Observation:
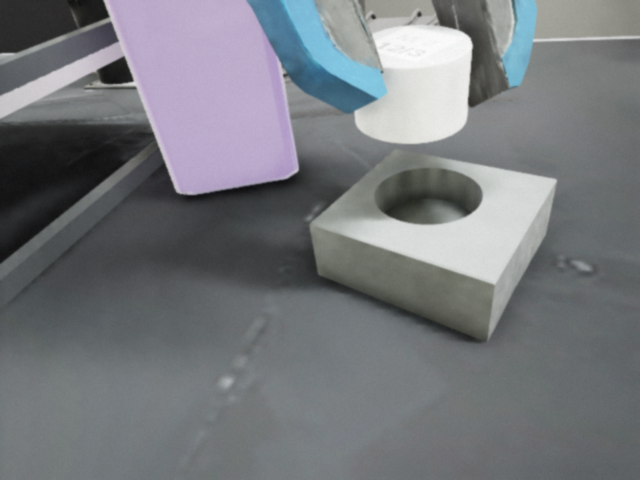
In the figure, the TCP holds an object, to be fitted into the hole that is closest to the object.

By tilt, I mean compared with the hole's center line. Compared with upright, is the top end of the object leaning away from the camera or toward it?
toward

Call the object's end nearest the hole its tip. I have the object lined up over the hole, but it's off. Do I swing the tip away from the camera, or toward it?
Toward the camera.

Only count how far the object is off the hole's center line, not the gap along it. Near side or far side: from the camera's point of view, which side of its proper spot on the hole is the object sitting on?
Far side

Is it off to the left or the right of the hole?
left
